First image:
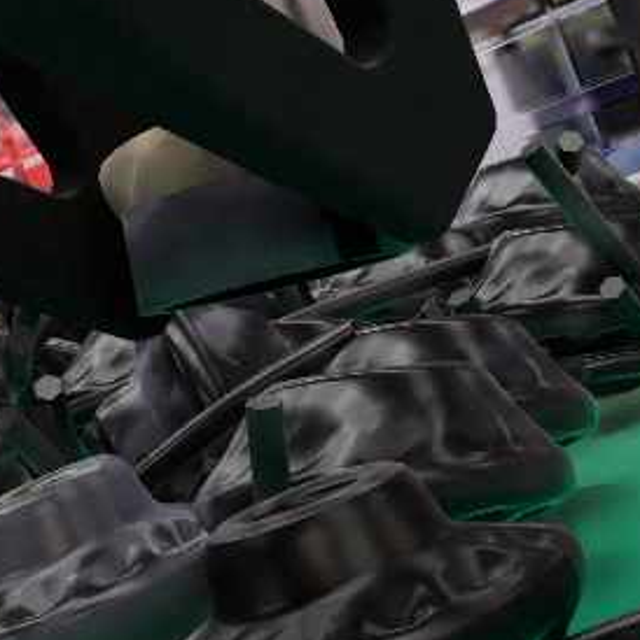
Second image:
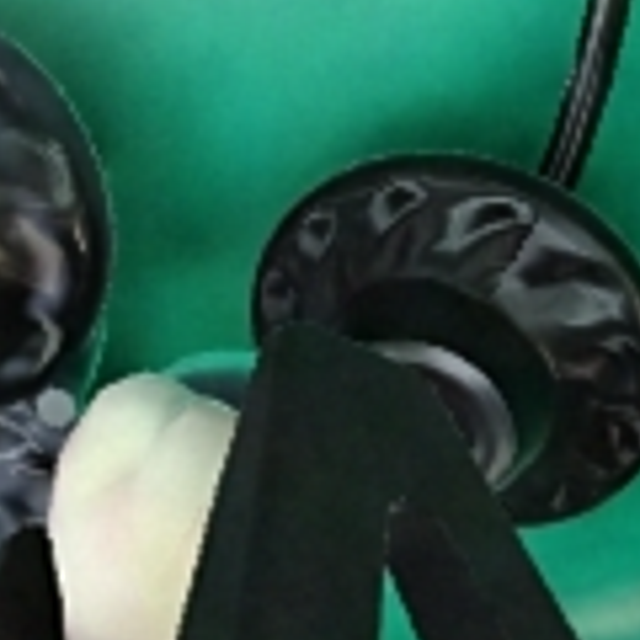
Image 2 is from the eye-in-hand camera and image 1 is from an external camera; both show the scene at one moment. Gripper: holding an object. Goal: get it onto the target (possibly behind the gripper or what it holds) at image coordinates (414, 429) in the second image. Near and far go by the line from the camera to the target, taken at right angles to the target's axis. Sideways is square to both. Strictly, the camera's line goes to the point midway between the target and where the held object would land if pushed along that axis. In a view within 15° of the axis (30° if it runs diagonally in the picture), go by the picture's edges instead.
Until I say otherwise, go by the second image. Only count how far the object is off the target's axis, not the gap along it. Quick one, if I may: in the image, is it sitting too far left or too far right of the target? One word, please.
left

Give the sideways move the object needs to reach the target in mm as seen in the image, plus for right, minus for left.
+8.7 mm

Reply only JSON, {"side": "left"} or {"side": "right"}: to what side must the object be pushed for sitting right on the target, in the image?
{"side": "right"}

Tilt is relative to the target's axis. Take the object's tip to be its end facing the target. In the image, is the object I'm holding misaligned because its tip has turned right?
Yes

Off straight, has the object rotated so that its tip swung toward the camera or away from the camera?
Away from the camera

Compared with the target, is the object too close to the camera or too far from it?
Too close

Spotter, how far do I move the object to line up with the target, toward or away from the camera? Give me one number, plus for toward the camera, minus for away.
-1.3 mm

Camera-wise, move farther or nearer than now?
Farther
